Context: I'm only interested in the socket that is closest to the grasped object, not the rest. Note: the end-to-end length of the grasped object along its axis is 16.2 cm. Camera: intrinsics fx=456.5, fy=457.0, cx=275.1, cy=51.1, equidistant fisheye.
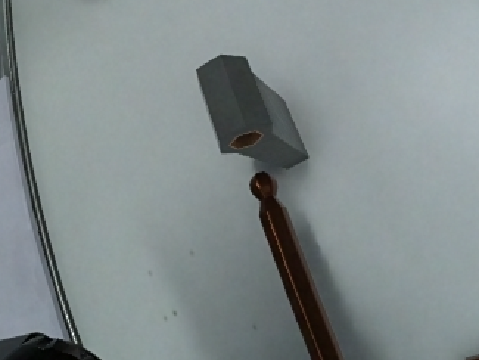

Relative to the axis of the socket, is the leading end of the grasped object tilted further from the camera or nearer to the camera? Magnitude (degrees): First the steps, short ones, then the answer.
If it were straight, the grasped object would be seen about 70° from end-on
It's seen about 71° from end-on
Its rear end leans 71 - 70 = 1° further from the camera, so its leading end points nearer to the camera
Answer: Nearer, 1°
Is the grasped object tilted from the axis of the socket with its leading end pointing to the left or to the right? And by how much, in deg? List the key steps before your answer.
Leading end at [259, 174]
50 mm back along its center line: [314, 329]
If it were straight, that would be at [319, 327]
The difference has a component of 4.6 px to the left
At about 3.61 px/mm, that's 4.6 / 3.61 = 1.3 mm
Its rear end leans asin(1.3 / 50) = 1° that way, so its leading end points to the right
Answer: Right, 1°
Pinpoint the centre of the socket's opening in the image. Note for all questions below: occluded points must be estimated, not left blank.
[246, 140]
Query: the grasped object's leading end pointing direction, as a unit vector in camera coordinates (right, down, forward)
[-0.32, -0.78, 0.53]
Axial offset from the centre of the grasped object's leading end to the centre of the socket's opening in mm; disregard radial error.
12.5 mm
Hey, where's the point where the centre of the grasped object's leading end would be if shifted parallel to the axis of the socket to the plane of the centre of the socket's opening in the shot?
[246, 139]
